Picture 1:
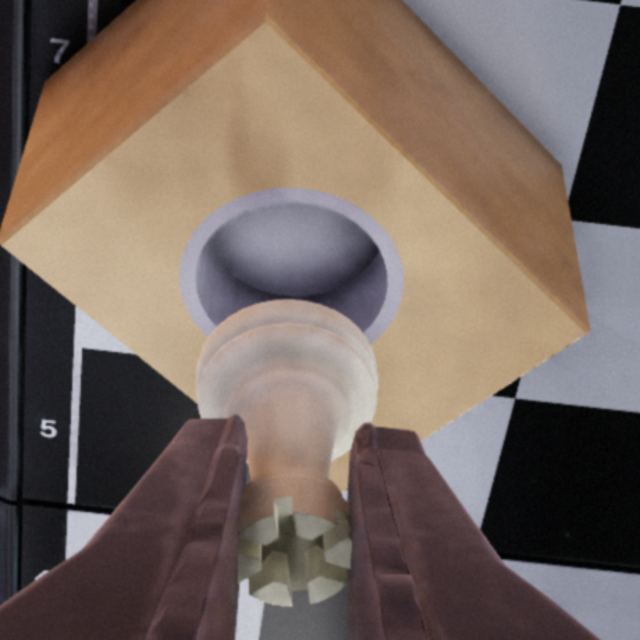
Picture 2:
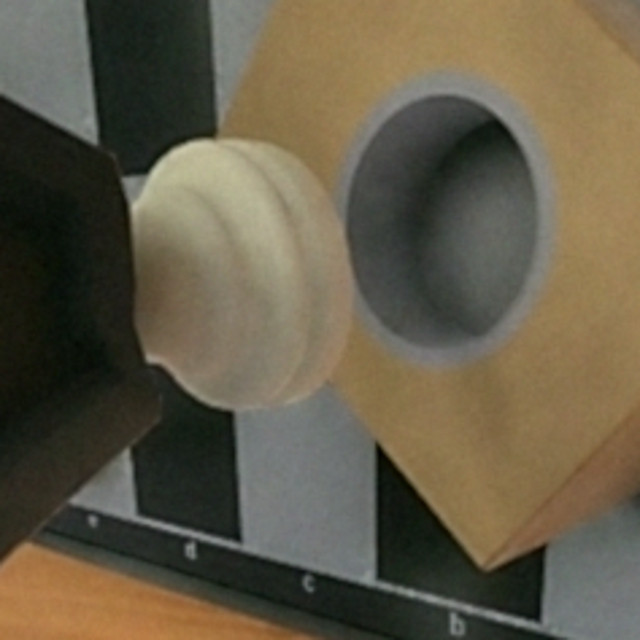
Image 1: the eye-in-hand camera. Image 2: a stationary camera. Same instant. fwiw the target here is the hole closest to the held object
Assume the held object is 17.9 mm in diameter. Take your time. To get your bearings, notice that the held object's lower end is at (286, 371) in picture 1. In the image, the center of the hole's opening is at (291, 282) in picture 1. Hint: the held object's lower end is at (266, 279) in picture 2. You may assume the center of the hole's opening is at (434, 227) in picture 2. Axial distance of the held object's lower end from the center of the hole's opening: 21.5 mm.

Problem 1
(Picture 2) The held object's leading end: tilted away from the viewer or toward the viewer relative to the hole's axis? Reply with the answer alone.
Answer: Toward

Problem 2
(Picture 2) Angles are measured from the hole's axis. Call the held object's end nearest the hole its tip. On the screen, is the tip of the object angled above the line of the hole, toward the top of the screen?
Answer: Yes

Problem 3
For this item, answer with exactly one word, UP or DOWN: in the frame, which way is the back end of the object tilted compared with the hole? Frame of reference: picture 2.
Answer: DOWN
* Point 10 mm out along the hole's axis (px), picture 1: (288, 337)
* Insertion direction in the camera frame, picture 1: [0.04, -0.63, 0.78]
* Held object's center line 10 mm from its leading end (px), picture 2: (147, 286)
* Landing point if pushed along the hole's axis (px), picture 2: (436, 282)
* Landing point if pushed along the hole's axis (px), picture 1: (293, 248)

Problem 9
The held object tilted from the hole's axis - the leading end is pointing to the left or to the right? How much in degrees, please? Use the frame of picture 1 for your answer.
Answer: Left, 3.0 deg

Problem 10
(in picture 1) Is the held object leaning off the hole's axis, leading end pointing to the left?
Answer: Yes
